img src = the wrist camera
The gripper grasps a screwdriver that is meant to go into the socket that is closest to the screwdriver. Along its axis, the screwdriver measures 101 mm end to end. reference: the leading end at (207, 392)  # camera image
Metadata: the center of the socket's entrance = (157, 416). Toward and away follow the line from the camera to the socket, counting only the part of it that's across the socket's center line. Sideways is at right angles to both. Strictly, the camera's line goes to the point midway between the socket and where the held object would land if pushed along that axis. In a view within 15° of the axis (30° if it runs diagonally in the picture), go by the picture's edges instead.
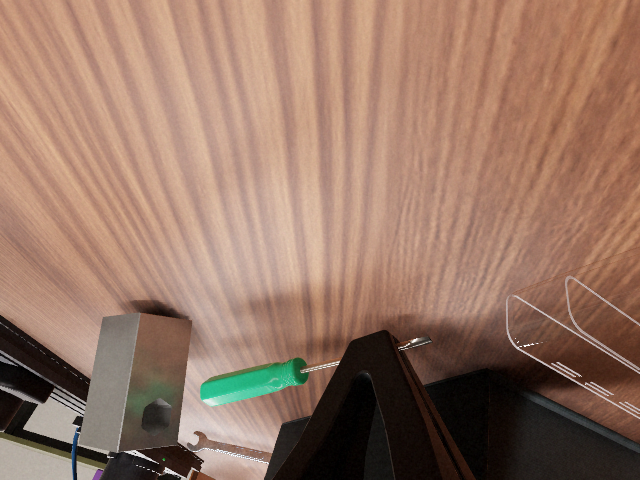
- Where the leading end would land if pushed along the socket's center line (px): (186, 391)
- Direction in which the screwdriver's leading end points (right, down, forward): [-0.79, 0.34, 0.51]
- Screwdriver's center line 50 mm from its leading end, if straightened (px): (301, 398)
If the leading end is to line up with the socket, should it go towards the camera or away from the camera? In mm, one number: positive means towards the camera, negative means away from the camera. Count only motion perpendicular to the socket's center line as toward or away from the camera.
12
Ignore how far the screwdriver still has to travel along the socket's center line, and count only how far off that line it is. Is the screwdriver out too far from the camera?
Yes
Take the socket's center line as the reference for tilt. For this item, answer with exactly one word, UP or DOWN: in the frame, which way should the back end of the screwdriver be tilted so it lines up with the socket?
DOWN
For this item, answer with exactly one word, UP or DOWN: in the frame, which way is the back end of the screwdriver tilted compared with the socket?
UP
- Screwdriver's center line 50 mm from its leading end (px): (298, 371)
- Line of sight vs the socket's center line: 35 degrees
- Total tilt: 11 degrees
